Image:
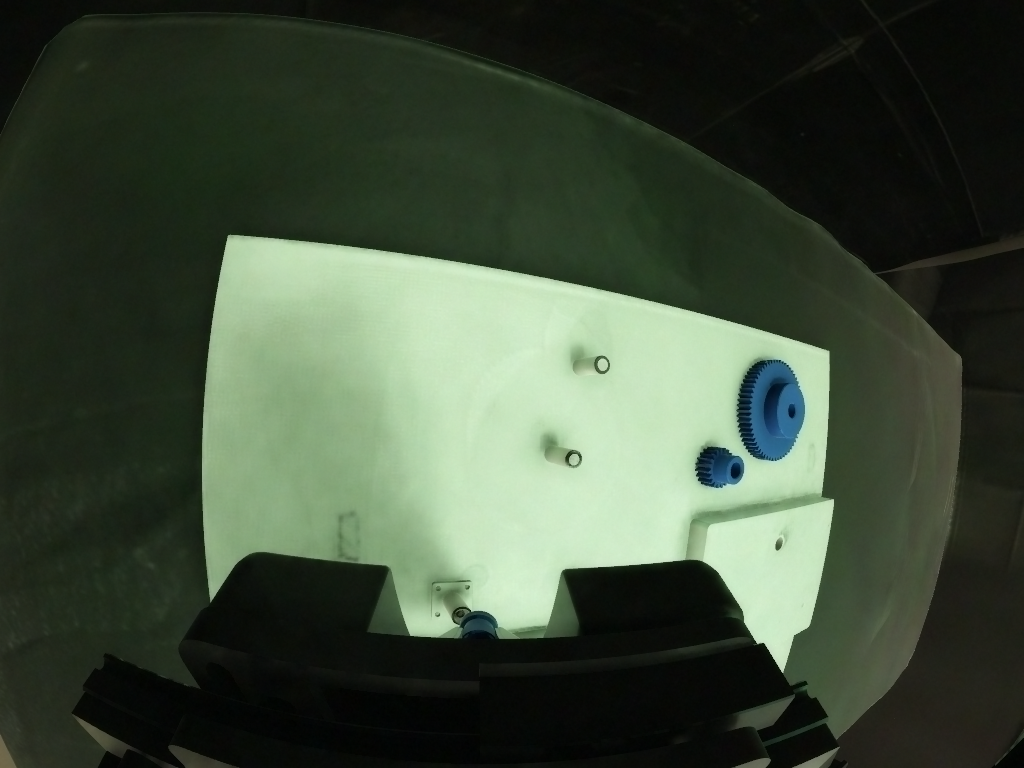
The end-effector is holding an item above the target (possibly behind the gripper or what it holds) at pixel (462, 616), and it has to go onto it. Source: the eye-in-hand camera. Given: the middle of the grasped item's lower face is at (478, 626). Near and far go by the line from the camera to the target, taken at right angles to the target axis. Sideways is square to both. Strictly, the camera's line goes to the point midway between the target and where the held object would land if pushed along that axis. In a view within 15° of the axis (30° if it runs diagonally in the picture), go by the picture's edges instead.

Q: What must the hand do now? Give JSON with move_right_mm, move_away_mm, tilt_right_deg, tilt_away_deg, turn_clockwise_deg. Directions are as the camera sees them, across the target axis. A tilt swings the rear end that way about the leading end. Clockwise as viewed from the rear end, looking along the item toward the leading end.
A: {"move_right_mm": -3.2, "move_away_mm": -1.6, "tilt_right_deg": 16, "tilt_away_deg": 9, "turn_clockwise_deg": 0}
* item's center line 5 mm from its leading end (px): (478, 632)
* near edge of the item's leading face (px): (469, 611)
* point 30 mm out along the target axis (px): (487, 655)
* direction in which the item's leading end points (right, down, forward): [-0.06, 0.05, 1.00]
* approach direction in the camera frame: [-0.37, 0.02, 0.93]
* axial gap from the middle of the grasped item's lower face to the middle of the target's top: 0.97 cm
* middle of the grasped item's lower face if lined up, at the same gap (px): (469, 627)
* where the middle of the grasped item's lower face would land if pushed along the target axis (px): (471, 615)
